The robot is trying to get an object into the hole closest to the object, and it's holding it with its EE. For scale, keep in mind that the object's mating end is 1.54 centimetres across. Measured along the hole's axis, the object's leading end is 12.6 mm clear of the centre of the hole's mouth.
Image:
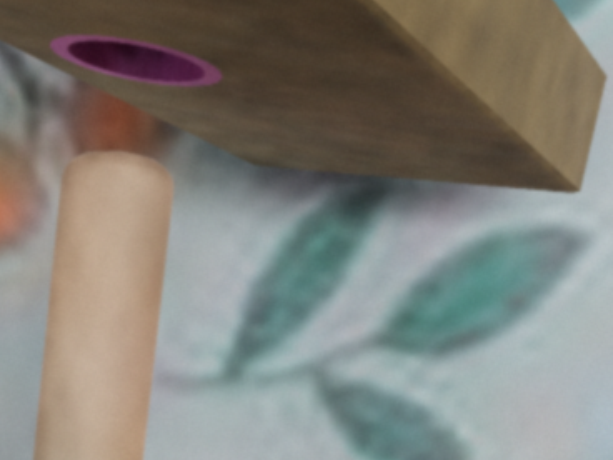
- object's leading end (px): (121, 150)
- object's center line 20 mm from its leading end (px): (105, 299)
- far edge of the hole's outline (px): (133, 76)
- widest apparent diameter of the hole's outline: 140 px
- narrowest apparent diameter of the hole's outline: 32 px
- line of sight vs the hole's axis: 78 deg
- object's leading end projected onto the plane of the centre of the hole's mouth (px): (138, 55)
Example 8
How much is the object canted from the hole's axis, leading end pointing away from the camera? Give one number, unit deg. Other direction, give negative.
-1
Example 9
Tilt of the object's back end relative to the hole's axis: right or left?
right
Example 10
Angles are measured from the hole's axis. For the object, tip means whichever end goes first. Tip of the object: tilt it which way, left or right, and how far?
4° to the right
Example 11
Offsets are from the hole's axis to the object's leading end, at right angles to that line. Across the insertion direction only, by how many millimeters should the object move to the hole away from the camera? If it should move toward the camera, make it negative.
+3.9 mm
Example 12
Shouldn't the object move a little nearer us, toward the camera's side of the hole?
No
